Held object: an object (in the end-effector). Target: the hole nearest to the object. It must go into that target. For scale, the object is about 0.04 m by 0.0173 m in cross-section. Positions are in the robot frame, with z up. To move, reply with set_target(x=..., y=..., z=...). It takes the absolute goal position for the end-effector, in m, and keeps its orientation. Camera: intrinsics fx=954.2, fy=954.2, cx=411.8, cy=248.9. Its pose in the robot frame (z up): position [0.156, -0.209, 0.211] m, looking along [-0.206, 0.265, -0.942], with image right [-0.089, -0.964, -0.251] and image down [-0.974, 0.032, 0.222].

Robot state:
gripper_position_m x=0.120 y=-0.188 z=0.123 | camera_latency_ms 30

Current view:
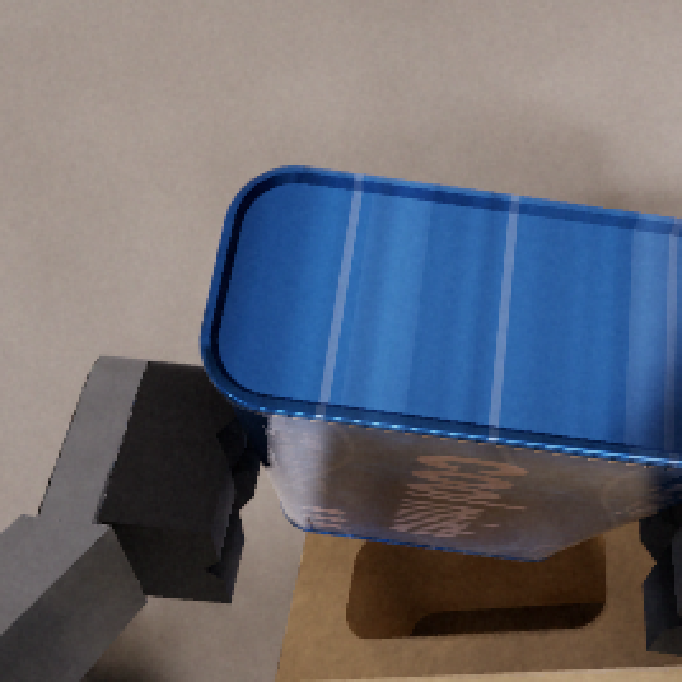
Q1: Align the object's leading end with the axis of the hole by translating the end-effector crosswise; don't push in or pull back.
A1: set_target(x=0.119, y=-0.188, z=0.125)
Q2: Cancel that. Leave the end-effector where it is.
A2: set_target(x=0.120, y=-0.188, z=0.123)
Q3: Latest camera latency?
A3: 30 ms
